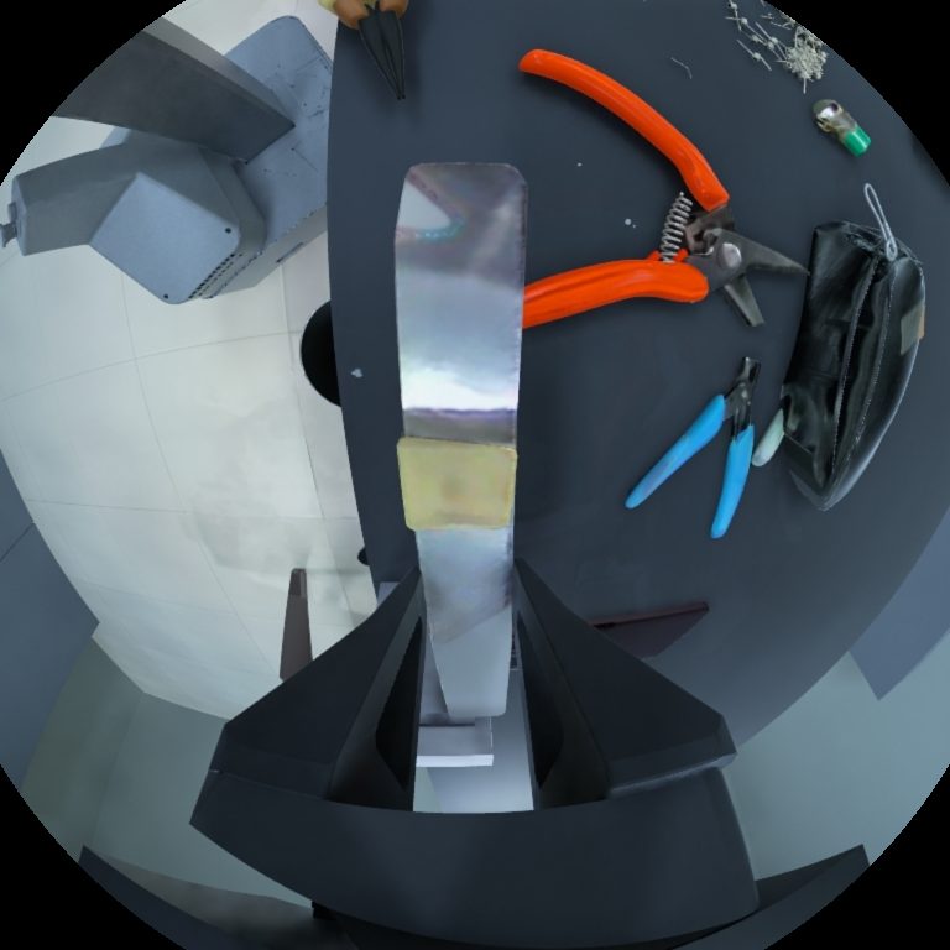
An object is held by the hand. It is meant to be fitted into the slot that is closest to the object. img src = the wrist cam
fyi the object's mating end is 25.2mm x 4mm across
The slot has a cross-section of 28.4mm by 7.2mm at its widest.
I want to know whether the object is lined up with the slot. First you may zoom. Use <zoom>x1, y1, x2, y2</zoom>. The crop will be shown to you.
<zoom>360, 520, 590, 750</zoom>
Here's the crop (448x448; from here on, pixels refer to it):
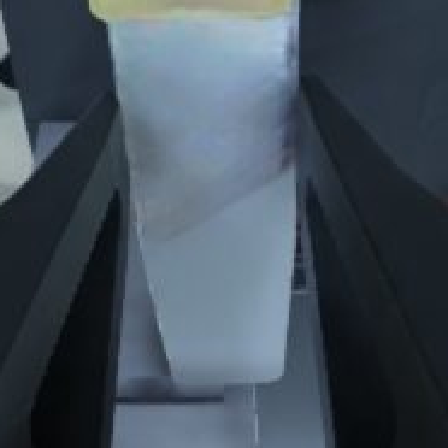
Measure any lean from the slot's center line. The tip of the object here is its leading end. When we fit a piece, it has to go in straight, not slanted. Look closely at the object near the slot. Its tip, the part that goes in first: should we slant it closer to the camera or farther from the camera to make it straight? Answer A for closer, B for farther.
B
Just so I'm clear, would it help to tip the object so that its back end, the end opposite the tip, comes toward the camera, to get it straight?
Yes
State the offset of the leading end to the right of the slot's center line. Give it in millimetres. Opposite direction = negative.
15
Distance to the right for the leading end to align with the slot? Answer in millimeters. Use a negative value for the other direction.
-15
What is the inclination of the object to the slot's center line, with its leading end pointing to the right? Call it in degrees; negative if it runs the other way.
0.0
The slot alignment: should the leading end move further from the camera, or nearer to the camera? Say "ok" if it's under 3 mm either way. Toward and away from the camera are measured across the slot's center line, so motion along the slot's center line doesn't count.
ok
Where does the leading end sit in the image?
(225, 378)
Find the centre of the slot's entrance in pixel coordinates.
(161, 390)
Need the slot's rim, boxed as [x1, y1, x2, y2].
[100, 375, 224, 403]
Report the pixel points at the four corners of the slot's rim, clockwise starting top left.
(101, 376), (223, 375), (224, 402), (100, 403)
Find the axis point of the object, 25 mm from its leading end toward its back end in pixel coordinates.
(223, 326)
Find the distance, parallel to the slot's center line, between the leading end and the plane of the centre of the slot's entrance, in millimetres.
2 mm
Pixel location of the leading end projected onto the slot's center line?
(161, 387)
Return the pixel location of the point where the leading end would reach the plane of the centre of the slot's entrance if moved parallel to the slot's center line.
(225, 382)
